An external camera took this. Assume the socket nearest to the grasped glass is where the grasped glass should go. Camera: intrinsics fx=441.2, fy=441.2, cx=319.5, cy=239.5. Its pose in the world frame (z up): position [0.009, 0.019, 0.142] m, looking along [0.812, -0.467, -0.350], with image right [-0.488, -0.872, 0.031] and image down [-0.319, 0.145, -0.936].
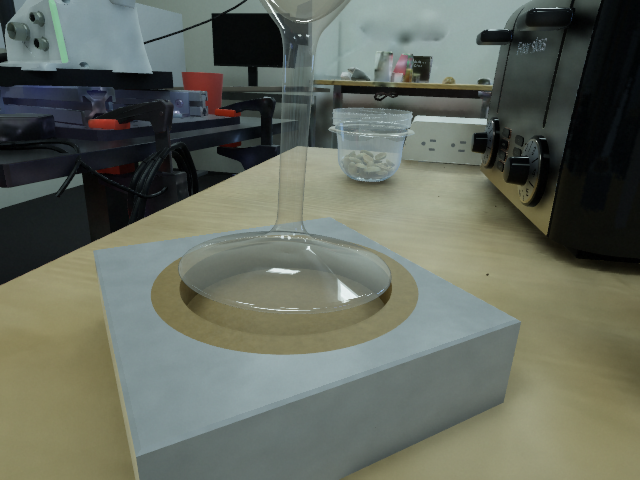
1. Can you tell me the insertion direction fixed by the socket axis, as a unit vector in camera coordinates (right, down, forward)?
[-0.03, 0.94, 0.35]
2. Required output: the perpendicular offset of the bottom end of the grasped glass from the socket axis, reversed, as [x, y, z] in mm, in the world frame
[-0.1, -0.3, 0.0]
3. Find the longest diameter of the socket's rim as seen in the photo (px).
212 px
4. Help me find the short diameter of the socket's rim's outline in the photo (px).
94 px
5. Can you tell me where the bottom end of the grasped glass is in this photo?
[287, 267]
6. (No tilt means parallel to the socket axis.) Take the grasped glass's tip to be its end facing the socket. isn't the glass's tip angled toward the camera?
yes
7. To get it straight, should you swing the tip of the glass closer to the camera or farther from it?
farther
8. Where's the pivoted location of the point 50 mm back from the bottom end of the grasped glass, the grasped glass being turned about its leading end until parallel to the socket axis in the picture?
[287, 134]
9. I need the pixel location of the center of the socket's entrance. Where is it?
[287, 278]
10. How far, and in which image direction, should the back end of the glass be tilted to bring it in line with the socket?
3° to the left
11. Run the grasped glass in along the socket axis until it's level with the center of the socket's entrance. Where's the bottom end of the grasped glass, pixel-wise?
[286, 278]
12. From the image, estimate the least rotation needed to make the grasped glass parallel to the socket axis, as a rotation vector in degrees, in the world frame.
[-4, -1, 0]
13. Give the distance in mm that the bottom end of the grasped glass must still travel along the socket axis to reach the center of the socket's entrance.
4.8 mm
